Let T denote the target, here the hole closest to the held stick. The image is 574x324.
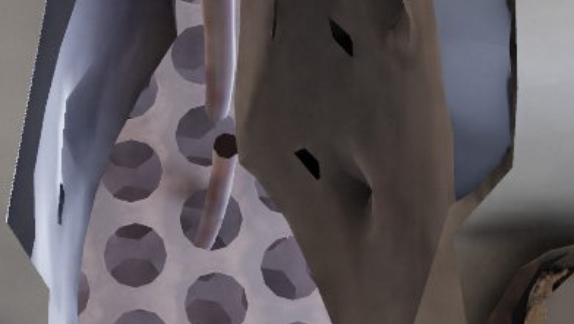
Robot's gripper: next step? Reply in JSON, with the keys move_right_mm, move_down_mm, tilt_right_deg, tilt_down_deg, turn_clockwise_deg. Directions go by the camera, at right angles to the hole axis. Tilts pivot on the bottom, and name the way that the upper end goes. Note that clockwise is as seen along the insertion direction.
{"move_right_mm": -0.6, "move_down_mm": -0.3, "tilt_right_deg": 4, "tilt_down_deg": 0, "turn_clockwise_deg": 0}

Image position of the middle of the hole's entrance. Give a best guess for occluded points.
(206, 135)

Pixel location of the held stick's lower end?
(217, 109)

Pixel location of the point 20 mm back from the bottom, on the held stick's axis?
(212, 74)

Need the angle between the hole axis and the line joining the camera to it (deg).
10

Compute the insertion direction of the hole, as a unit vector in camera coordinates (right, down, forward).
[0.00, 0.27, 0.96]

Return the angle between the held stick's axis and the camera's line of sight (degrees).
11

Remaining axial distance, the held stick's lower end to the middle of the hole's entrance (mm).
Hard to tell when looking along the axis: roughly 9 to 32 mm. A side view would settle it.

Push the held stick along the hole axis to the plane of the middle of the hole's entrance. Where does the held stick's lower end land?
(210, 137)

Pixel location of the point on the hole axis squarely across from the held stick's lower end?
(212, 107)
